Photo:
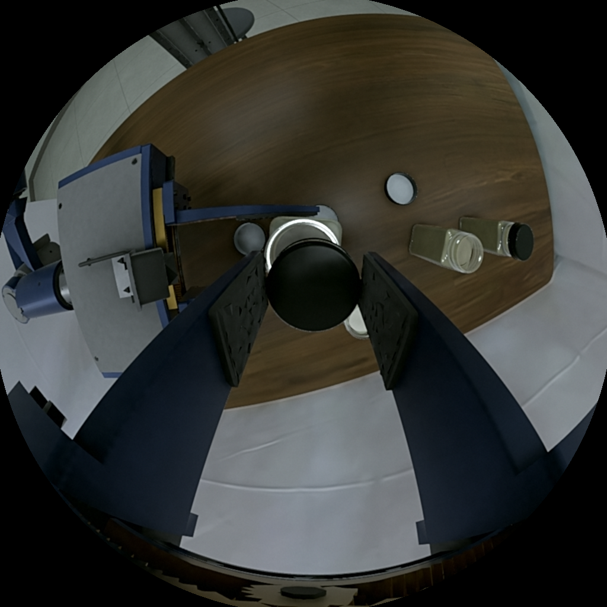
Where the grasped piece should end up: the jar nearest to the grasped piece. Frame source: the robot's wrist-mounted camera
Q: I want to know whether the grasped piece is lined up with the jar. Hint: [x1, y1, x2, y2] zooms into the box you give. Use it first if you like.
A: [210, 200, 380, 370]
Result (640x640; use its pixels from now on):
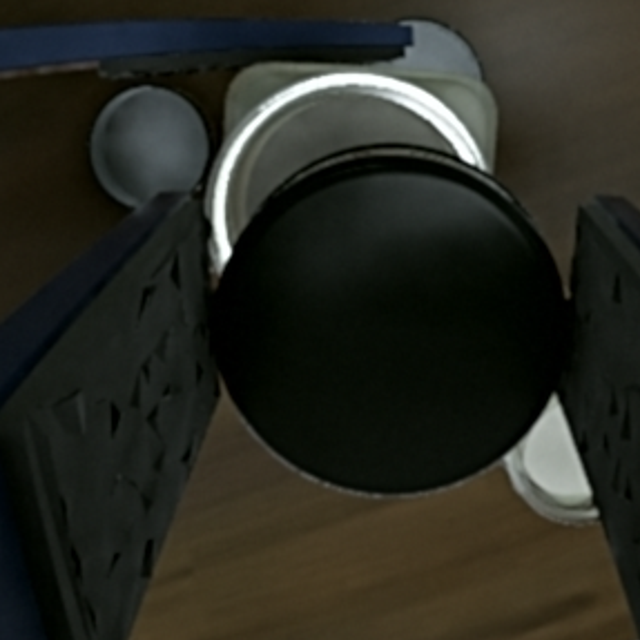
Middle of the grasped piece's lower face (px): [391, 309]
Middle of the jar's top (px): [348, 222]
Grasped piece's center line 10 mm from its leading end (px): [390, 332]
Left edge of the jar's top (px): [206, 223]
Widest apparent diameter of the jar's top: 285 px
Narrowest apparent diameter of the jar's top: 276 px
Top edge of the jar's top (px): [348, 77]
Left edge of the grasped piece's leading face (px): [227, 307]
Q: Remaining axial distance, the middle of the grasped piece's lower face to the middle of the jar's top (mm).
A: Unclear from nearly end-on: probably 0 to 6 mm. A side view would settle it.
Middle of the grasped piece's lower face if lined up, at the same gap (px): [346, 226]
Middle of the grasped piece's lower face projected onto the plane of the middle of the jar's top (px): [391, 303]
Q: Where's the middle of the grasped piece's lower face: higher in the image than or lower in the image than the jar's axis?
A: Lower
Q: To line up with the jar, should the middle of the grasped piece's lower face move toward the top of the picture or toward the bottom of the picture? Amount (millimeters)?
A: 10 mm up
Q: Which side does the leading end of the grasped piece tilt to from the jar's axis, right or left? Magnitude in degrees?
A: 0°
